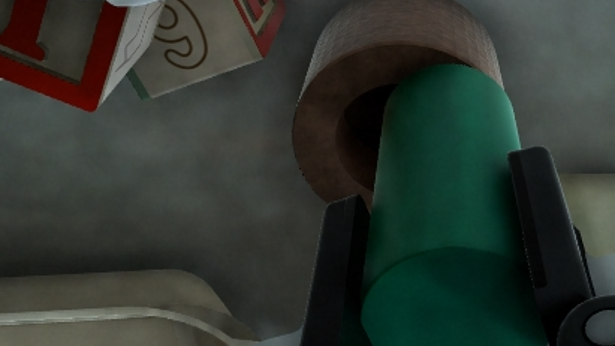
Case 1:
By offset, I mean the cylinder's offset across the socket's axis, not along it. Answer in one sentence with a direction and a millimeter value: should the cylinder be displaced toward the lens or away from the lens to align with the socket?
It should be displaced 6 mm away from the lens.
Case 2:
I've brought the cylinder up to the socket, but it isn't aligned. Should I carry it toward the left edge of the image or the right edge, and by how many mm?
The left edge, 10 mm
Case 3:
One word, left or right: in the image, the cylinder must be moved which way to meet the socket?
left
